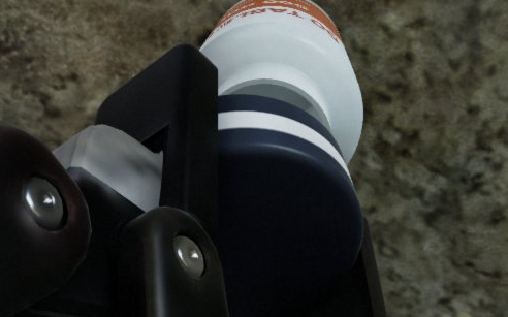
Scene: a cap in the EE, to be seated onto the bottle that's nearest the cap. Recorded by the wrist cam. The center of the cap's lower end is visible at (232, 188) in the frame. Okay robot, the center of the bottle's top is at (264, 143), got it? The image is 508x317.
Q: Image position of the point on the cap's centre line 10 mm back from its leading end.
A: (238, 228)

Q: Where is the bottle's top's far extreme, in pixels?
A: (254, 204)

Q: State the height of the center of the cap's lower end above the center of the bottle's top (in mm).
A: 42

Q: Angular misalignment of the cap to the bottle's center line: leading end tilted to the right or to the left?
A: left

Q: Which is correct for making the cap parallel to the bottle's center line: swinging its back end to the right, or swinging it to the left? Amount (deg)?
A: 12° left

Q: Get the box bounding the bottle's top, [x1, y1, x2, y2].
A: [198, 78, 332, 205]

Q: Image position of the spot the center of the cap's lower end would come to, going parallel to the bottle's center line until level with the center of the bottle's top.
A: (247, 119)

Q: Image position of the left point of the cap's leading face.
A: (117, 184)

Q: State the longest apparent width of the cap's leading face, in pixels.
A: 228

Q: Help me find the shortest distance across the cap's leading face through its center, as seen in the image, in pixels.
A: 175

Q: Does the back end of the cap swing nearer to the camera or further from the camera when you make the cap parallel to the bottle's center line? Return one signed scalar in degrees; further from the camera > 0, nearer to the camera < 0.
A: -16

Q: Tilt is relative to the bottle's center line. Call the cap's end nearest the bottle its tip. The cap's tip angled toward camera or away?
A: toward

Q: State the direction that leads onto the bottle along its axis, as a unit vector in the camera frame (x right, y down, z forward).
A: [0.10, -0.25, 0.96]

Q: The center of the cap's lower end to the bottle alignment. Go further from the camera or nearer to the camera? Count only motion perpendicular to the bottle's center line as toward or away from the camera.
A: further

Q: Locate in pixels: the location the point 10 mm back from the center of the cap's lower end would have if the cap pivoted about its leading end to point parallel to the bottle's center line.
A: (227, 212)

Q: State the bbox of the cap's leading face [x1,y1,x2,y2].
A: [117, 92, 345, 269]

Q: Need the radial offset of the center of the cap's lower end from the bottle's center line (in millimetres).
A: 7
